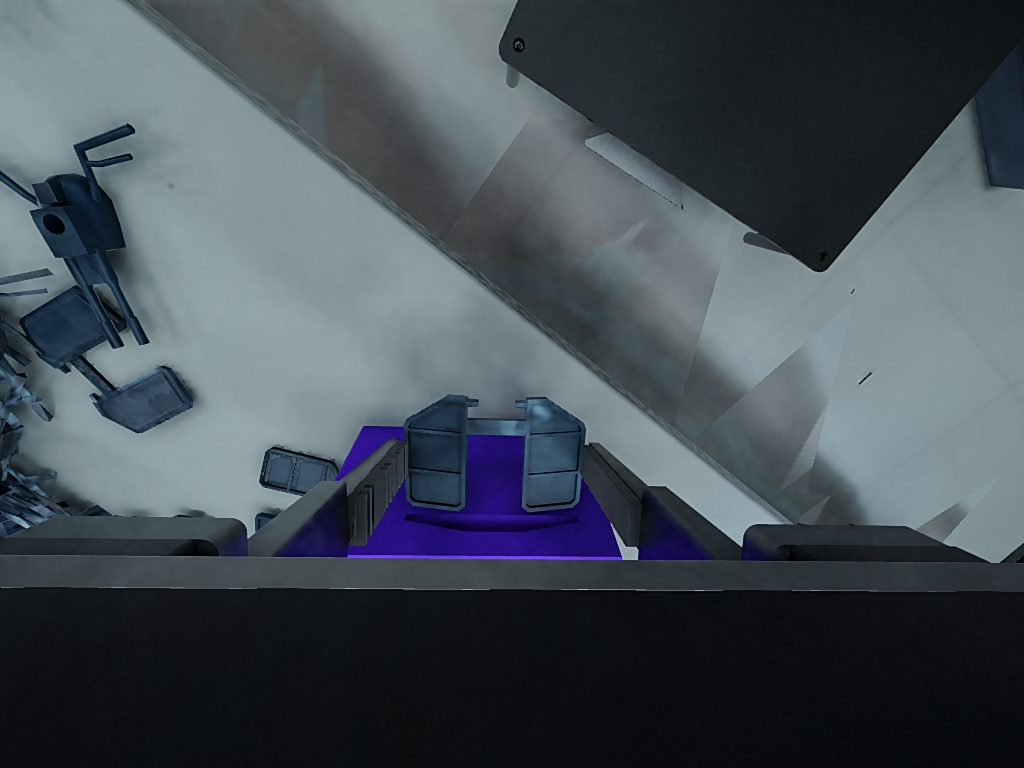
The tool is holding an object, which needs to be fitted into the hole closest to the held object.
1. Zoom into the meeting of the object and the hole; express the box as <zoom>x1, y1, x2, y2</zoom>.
<zoom>370, 240, 700, 570</zoom>
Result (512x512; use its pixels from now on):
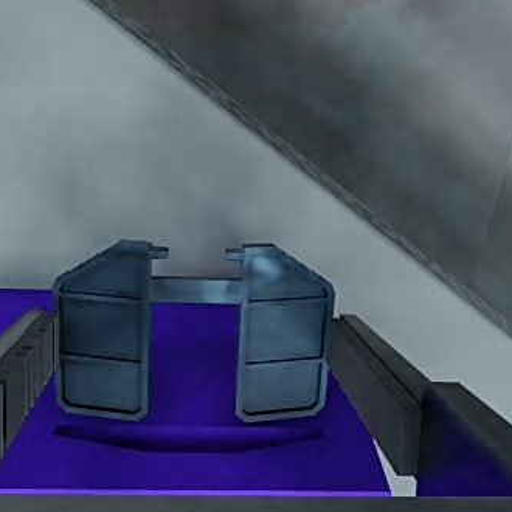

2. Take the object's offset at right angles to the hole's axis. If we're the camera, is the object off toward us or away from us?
away from us

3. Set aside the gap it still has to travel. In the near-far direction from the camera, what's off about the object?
It's too far from the camera.

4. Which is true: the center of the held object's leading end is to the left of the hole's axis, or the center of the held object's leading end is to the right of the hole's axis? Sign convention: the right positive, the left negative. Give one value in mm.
0

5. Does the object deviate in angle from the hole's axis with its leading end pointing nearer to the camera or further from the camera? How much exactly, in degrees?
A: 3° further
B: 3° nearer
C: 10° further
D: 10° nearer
D

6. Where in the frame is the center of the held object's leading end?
(191, 414)

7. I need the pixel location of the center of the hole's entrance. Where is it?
(190, 439)

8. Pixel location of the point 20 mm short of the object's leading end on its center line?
(193, 338)

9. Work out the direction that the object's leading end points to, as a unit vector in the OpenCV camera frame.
[-0.04, 0.96, 0.27]

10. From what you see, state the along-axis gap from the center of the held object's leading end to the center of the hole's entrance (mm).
5

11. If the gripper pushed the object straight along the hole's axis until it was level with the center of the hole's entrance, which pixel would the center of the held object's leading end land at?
(190, 431)

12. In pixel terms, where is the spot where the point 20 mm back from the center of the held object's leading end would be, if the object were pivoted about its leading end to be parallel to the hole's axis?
(193, 346)
